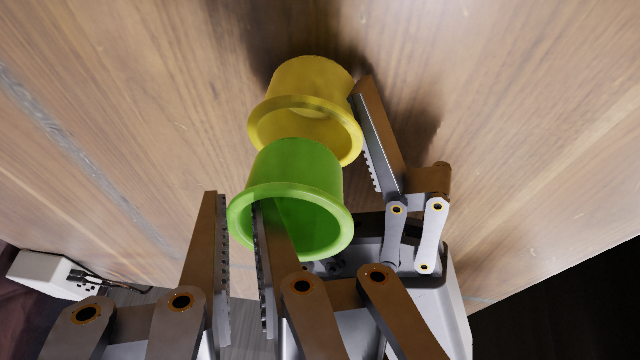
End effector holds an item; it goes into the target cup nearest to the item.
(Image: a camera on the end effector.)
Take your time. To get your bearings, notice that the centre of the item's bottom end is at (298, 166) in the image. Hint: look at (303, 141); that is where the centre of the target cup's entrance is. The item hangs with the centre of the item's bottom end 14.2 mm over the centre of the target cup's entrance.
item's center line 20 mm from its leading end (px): (293, 201)
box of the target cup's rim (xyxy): [256, 108, 351, 166]
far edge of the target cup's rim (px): (299, 165)
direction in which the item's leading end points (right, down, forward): [0.07, -0.75, 0.66]
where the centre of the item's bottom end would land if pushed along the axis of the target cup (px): (303, 141)

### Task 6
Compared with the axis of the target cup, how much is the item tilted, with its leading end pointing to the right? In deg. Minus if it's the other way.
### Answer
-1

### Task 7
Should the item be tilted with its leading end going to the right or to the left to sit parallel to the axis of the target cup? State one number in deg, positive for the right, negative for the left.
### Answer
+1

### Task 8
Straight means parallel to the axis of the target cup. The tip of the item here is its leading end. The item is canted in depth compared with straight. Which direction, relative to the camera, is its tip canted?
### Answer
Away from the camera

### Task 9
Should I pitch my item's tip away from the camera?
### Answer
No.
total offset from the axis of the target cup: 0.5 mm
